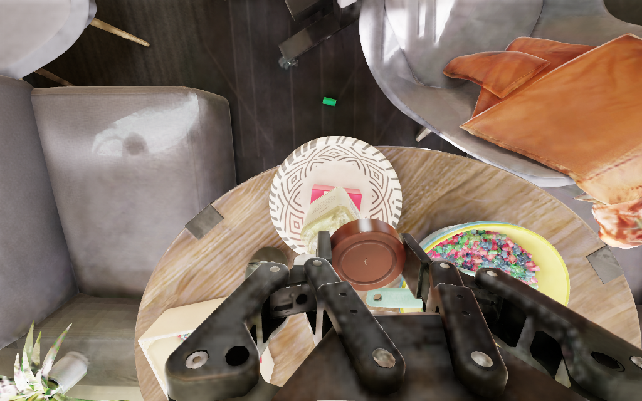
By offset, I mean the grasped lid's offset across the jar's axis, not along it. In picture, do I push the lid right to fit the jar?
No
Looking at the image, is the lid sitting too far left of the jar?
No
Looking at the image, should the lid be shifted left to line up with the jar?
Yes
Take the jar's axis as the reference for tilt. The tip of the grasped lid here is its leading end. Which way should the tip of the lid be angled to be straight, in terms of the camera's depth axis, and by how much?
Away from the camera, 15°
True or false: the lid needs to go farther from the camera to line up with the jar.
True
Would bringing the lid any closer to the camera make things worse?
Yes
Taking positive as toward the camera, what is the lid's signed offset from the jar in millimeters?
+12 mm
